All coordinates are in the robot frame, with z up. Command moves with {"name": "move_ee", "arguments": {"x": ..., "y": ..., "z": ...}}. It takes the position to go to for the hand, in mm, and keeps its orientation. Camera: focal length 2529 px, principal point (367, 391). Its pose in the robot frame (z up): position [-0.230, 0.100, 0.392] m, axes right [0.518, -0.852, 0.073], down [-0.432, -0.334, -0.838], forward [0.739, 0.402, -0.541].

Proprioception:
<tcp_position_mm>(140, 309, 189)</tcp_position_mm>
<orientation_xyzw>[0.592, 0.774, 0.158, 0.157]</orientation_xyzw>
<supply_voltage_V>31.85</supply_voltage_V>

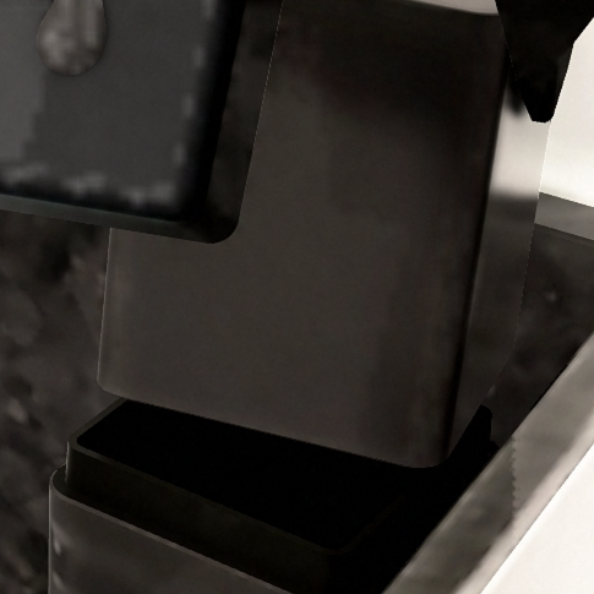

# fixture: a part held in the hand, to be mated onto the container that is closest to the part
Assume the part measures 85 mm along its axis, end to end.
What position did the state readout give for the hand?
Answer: (140, 309, 189)
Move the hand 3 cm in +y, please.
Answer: {"name": "move_ee", "arguments": {"x": 140, "y": 339, "z": 189}}
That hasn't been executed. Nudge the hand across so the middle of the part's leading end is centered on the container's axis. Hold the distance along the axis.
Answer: {"name": "move_ee", "arguments": {"x": 125, "y": 306, "z": 189}}
